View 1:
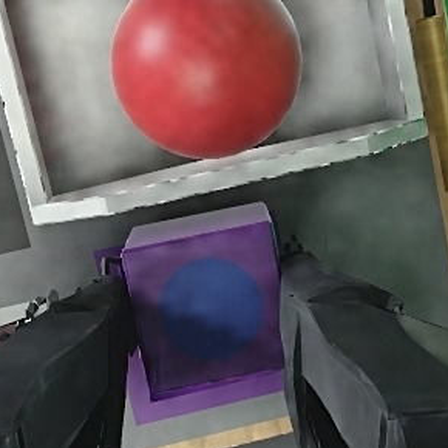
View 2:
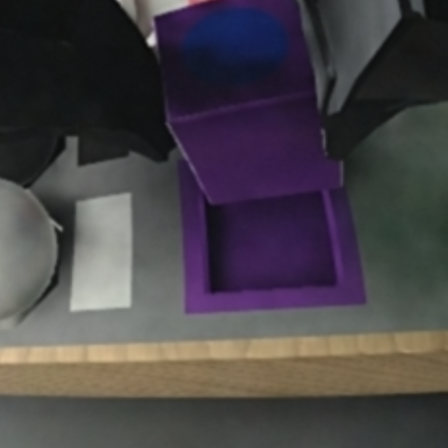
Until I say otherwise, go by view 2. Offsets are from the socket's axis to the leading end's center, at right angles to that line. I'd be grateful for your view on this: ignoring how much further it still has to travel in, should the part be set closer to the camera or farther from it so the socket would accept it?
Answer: closer
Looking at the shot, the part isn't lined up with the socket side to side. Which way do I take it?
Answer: Left
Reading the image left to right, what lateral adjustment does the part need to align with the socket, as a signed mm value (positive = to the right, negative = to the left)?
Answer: -2 mm
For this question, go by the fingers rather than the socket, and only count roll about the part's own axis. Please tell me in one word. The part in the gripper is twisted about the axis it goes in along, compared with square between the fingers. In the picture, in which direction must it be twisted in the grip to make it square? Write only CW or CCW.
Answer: CW
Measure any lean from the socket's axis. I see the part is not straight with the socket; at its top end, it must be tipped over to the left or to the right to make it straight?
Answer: It must be tipped to the right.
